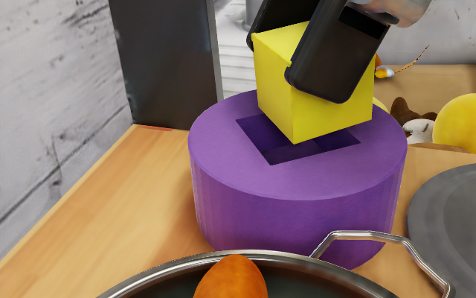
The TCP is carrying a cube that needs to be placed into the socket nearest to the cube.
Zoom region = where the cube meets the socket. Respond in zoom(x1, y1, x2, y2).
zoom(190, 0, 450, 260)
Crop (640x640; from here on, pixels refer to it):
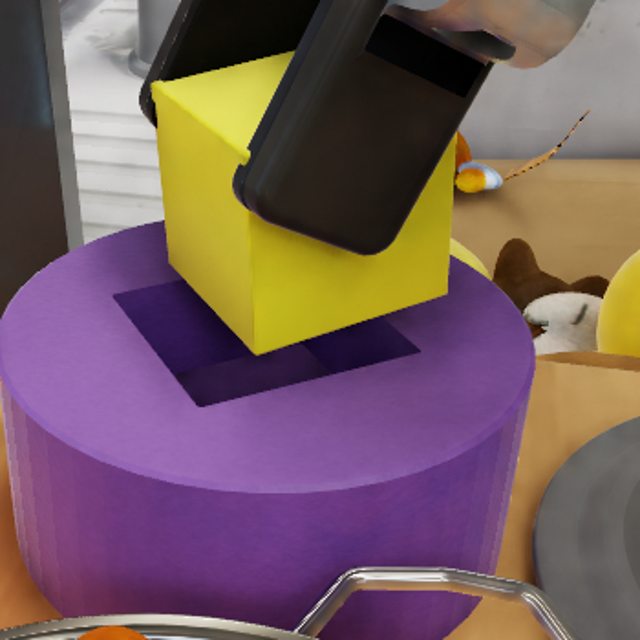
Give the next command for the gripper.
Swing the cube's back end 4° right and 3° away from the camera, pivoting on its leading end. Shift the cube 5.9 mm left and 2.8 mm towards the camera. Then push it straight in.
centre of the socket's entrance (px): (258, 321)
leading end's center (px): (301, 277)
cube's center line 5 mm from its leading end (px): (300, 247)
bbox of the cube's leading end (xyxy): [168, 211, 448, 357]
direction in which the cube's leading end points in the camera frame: [0.12, 0.81, 0.57]
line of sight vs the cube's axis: 59°
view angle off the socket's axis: 59°
